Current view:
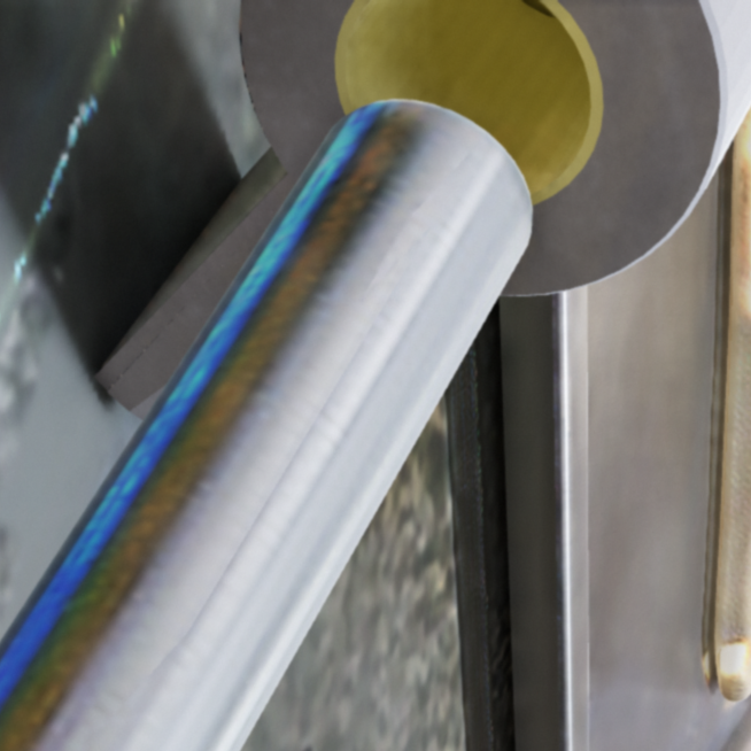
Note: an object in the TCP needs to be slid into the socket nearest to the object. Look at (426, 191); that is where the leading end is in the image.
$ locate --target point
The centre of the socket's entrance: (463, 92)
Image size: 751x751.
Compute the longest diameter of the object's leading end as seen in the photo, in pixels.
228

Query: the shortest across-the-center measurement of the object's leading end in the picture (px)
161

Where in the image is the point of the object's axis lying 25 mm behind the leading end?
(317, 371)

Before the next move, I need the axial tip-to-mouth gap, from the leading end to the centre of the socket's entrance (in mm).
20

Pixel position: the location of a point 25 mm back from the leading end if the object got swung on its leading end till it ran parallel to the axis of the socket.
(319, 352)

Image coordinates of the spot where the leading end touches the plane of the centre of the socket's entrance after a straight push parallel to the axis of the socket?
(500, 79)

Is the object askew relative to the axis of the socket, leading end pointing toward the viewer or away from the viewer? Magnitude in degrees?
6° toward

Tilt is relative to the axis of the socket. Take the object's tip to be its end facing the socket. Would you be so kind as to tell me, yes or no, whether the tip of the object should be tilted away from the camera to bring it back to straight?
Yes

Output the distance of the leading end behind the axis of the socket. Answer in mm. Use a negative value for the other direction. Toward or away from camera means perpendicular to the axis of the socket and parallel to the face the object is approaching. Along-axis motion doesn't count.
-4

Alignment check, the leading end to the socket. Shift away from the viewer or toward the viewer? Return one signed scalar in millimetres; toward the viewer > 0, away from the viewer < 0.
-4
